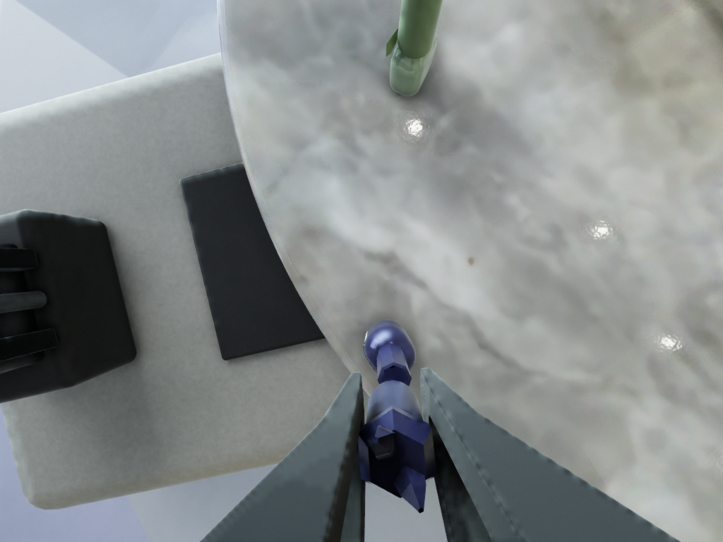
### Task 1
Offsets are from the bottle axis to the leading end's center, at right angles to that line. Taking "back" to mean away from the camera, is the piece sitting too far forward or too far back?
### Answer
too far back
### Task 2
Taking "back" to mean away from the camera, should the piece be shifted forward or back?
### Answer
forward
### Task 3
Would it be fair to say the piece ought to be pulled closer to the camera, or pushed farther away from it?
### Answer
pulled
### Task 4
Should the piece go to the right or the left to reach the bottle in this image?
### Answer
The right
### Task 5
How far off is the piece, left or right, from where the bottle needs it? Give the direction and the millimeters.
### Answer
2.0 mm left
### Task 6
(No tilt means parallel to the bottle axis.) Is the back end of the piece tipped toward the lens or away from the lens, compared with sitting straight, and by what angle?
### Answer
Toward the lens, 9.4°
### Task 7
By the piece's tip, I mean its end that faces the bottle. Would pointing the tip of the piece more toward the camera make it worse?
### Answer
No
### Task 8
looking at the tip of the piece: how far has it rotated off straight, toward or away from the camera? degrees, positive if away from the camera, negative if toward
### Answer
+9.4°
